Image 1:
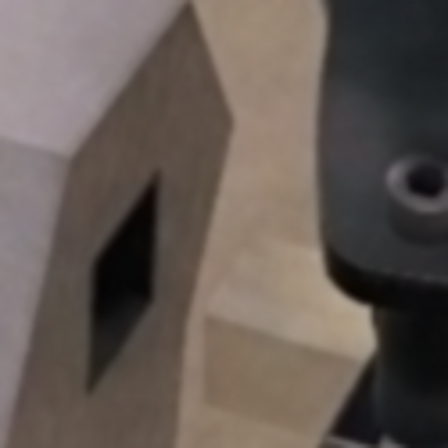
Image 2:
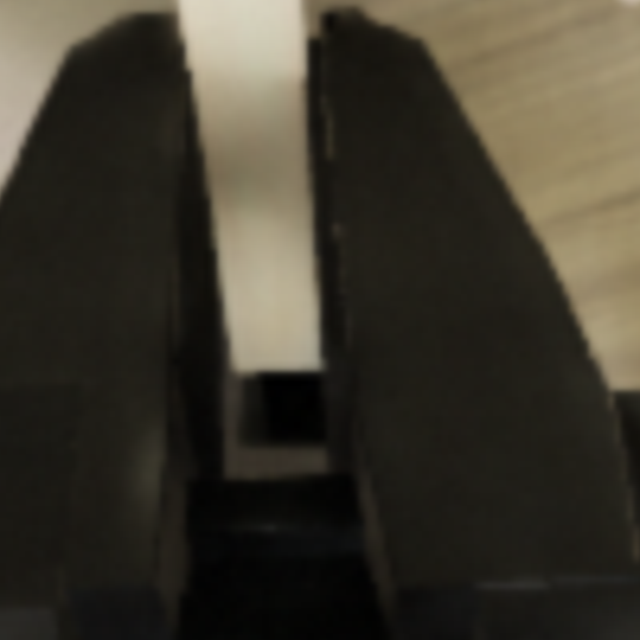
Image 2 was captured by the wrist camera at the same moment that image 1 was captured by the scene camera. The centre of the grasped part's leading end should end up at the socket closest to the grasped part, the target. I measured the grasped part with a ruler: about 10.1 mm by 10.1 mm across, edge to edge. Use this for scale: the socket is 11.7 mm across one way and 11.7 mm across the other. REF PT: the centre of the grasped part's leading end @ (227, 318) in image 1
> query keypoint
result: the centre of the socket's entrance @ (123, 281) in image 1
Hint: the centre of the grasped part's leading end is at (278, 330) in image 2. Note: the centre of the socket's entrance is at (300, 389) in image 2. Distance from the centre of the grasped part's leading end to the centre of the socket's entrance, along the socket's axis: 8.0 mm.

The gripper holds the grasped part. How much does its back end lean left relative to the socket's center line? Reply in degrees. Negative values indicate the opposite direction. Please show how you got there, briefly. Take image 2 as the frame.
Leading end at (278, 330)
30 mm back along its center line: (259, 149)
If it were straight, that would be at (252, 147)
The difference has a component of 6.4 px right
At about 10.27 px/mm, that's 6.4 / 10.27 = 0.6 mm
Its back end leans asin(0.6 / 30) = 1° that way, so its leading end points left
Final answer: -1
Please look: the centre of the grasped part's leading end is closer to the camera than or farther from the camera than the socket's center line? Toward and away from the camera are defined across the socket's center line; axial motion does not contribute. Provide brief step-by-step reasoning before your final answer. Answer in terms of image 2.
Image 2: leading end at (278, 330), socket at (300, 389)
Image 1: leading end at (227, 318), socket at (123, 281)
Let g be the gap along the axis, d the offset away from image 2's camera, and s the offset to the right in image 2
s ≈ -1.5 mm
In image 2 it looks 6.3 mm out along the axis: 0.51 g + 0.86 d + 0.01 s = 6.3
In image 1 it looks 8.5 mm out along the axis: 0.96 g + 0.22 d - 0.18 s = 8.5
Solving: g = 8.0 mm, d = 2.6 mm
Final answer: farther
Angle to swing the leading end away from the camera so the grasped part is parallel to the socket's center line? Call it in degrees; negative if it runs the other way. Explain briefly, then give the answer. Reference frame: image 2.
Leading end at (278, 330)
30 mm back along its center line: (259, 149)
If it were straight, that would be at (252, 147)
The difference has a component of 3.3 px closer to the camera
At about 7.81 px/mm, that's 3.3 / 7.81 = 0.4 mm
Its back end leans asin(0.4 / 30) = 1° that way, so its leading end points farther from the camera
Final answer: -1
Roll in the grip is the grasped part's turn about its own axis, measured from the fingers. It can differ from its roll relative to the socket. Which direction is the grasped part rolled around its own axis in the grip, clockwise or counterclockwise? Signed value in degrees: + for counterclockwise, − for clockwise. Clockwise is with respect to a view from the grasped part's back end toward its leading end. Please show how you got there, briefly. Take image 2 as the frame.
Across its leading end, its midline runs from (234, 331) to (323, 328)
Square in the fingers, that would run from (234, 332) to (322, 327)
So it's rolled about 1° clockwise
Final answer: -1
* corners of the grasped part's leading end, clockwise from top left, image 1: (253, 230), (252, 325), (200, 405), (201, 310)
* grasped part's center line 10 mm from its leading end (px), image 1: (345, 353)
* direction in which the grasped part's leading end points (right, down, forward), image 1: [-0.92, -0.28, 0.27]
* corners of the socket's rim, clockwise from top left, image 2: (253, 341), (350, 343), (351, 442), (246, 438)
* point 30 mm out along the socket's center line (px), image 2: (278, 220)
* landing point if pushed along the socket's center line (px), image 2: (284, 370)
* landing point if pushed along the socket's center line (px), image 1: (132, 290)
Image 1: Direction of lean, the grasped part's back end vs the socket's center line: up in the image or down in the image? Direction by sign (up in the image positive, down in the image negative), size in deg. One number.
0
